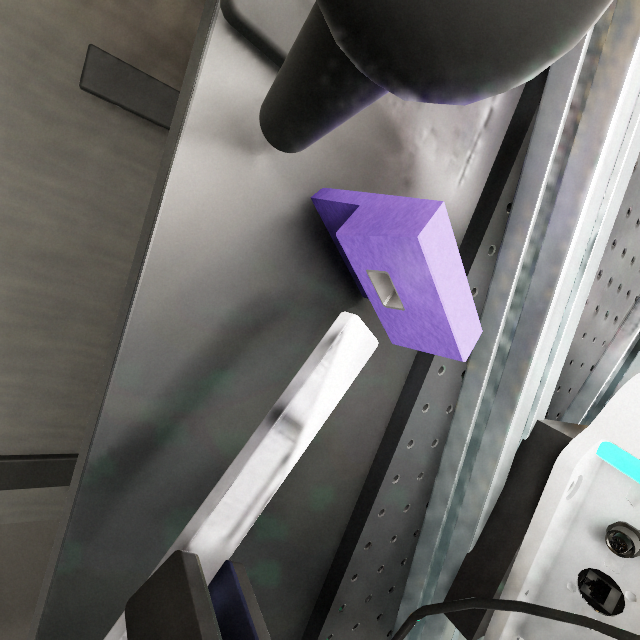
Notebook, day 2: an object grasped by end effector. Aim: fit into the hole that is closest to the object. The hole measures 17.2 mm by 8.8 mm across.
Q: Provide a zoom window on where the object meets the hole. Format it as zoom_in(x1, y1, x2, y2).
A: zoom_in(180, 240, 470, 530)
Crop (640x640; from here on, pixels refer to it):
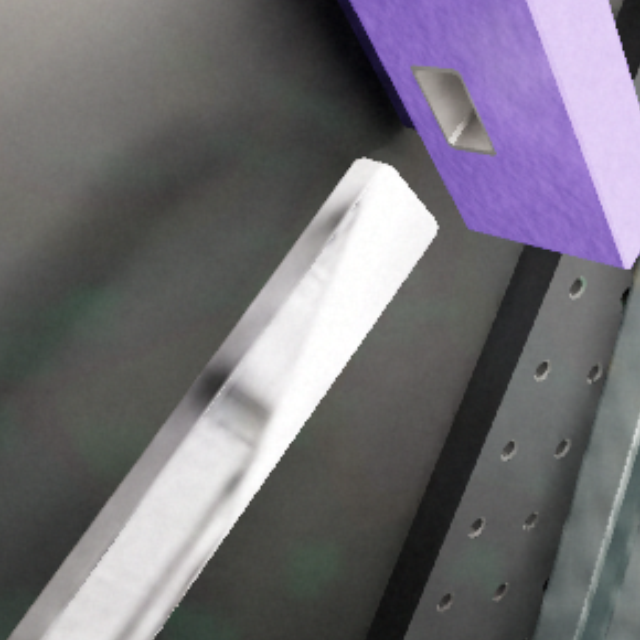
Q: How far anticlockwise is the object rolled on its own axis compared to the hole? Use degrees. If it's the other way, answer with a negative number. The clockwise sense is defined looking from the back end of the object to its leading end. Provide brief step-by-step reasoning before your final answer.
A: Across its leading end, its midline runs from [373, 156] to [429, 214]
Matched to the hole, that would run from [378, 158] to [424, 212]
So it's rolled about 8° anticlockwise
Final answer: 8
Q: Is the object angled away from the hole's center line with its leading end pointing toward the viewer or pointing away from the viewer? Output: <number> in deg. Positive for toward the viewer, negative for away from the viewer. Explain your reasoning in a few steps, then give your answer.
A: If it were straight, the object would be seen about 64° from end-on
It's seen about 76° from end-on
Its back end leans 76 - 64 = 12° away from the viewer, so its leading end points toward the viewer
Final answer: 12
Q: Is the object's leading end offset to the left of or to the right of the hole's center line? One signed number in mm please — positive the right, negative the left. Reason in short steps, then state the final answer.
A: Leading end at [402, 186], hole at [454, 111]
Gap along the axis ≈ 16.4 mm
Pushed straight in, it lands at [456, 113]
Its miss has a component of 2.8 px to the right
Scale that way ≈ 6.18 px/mm
Offset = 2.8 / 6.18 = 0.5 mm
Final answer: 0.5
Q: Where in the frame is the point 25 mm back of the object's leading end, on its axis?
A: [307, 318]
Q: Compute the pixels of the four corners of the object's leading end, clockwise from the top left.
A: [358, 152], [389, 161], [445, 220], [414, 209]
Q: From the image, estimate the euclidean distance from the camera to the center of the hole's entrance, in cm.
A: 14.4 cm
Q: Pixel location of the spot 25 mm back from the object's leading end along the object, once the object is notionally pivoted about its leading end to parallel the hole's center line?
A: [310, 312]
